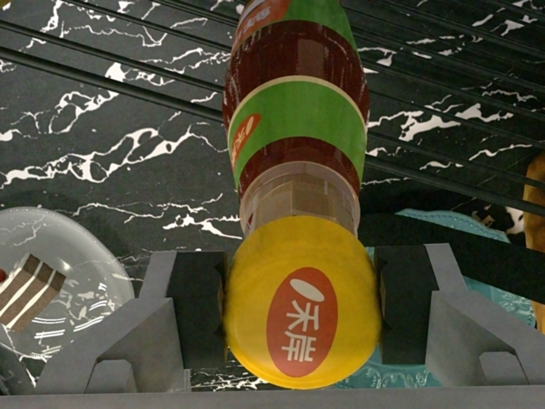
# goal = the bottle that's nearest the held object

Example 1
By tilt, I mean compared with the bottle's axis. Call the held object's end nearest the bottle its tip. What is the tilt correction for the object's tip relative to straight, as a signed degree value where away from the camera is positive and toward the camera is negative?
-12°
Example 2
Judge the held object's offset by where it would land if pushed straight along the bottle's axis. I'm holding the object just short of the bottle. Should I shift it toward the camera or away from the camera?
I should shift it away from the camera.
